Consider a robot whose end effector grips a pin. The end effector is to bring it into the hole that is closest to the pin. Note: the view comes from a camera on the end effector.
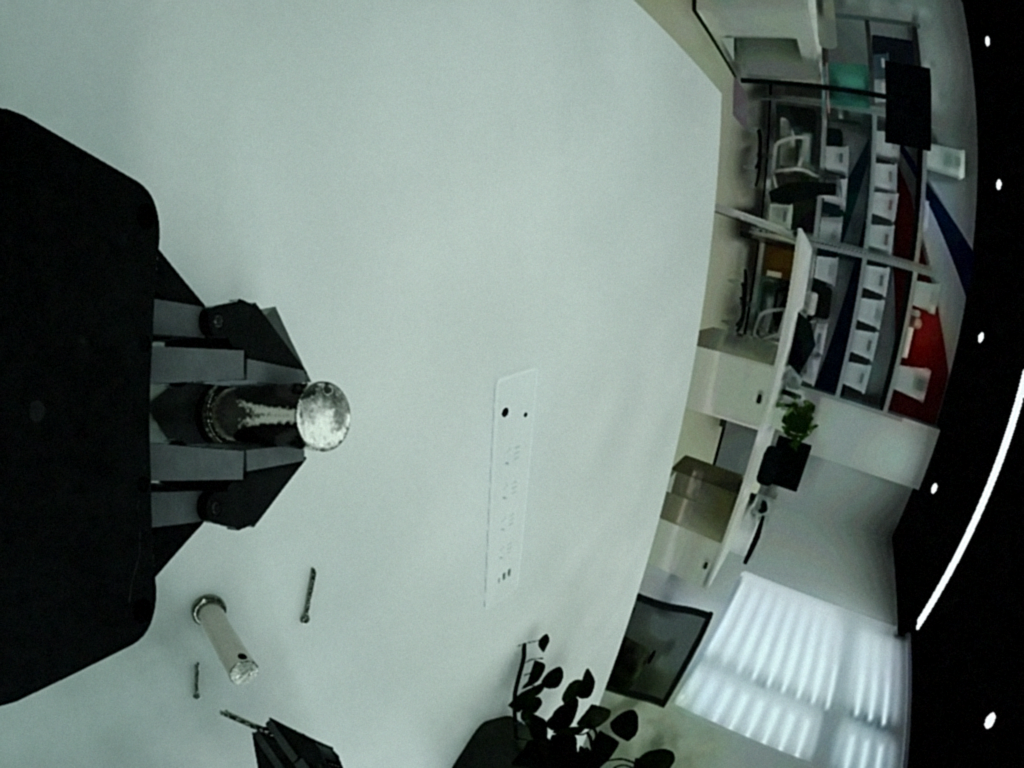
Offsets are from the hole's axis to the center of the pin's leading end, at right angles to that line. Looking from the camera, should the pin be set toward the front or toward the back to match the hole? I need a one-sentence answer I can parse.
It should be set toward the front.
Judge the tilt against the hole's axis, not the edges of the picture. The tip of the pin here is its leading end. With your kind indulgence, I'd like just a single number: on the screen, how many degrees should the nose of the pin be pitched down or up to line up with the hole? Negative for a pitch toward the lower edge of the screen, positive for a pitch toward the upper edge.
+3°
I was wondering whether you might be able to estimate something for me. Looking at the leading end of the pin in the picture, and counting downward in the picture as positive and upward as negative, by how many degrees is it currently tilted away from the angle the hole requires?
+3°
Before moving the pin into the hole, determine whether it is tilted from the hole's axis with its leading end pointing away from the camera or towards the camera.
Away
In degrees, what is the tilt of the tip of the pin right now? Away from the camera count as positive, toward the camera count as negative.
+4°
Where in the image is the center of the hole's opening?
(225, 414)
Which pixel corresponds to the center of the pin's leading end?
(229, 413)
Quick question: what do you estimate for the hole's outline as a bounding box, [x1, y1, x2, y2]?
[195, 379, 253, 449]
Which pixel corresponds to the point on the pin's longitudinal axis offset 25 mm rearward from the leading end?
(258, 414)
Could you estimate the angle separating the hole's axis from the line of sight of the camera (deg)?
28 degrees
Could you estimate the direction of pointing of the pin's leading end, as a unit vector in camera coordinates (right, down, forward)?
[-0.86, 0.04, 0.51]
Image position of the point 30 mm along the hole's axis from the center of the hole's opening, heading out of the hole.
(265, 420)
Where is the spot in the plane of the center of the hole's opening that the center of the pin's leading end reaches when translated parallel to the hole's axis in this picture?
(227, 413)
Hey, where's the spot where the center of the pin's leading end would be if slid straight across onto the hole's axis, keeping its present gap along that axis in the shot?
(227, 414)
